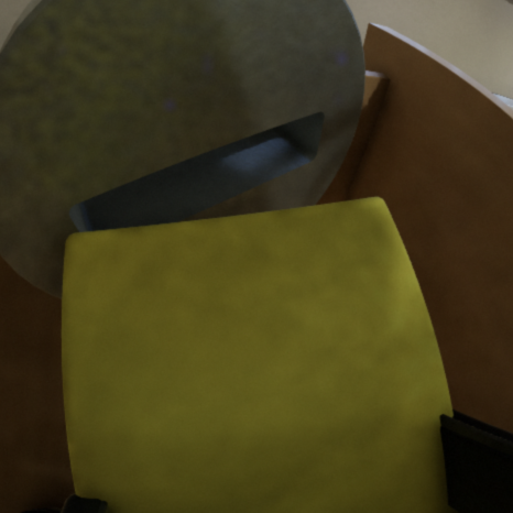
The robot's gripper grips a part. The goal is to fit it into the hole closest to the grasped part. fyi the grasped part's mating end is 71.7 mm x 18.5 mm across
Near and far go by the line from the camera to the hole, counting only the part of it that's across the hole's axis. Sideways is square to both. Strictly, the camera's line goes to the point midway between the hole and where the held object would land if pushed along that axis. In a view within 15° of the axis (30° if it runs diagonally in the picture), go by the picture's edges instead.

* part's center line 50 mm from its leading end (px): (280, 461)
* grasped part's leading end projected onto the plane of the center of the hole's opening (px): (203, 189)
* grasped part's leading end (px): (234, 231)
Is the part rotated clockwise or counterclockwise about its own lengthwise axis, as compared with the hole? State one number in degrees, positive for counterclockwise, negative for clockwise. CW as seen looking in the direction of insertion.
-2
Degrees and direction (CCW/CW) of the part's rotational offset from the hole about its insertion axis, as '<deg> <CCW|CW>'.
2 CW
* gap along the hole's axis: 15.1 mm
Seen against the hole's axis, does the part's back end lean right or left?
left
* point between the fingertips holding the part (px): (277, 491)
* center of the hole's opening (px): (217, 178)
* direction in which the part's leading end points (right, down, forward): [-0.15, -0.82, 0.55]
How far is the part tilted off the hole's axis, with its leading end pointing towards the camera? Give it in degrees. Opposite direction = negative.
2
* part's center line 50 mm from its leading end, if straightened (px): (380, 422)
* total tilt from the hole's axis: 23°
